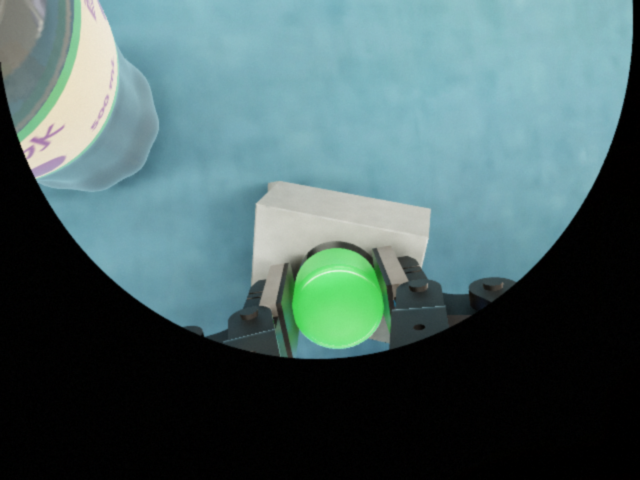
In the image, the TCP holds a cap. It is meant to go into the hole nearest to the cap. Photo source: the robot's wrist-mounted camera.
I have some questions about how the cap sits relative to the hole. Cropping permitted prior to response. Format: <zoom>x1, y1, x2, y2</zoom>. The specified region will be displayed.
<zoom>270, 220, 420, 370</zoom>
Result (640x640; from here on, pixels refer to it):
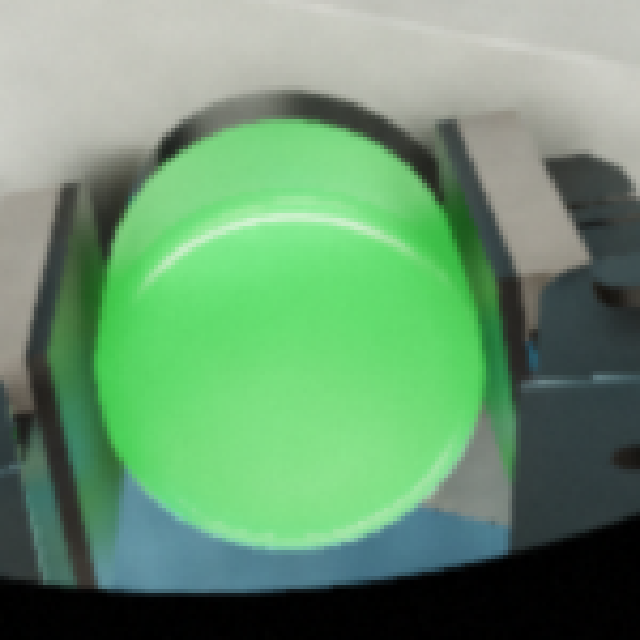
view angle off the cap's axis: 22°

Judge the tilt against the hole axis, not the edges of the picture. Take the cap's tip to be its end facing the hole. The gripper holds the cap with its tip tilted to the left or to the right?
The tip is tilted to the left.

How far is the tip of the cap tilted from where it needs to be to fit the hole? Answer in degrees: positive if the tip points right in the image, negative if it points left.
-10°
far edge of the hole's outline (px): (241, 393)

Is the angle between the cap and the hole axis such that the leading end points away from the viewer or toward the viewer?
away

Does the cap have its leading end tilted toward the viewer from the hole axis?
no
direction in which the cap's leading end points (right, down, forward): [0.01, -0.28, 0.96]
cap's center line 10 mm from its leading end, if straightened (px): (260, 348)
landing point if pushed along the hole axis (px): (298, 253)
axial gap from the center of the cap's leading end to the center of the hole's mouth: 7 mm
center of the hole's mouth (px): (297, 254)
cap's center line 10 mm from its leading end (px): (287, 335)
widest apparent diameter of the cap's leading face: 355 px
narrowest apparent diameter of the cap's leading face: 328 px
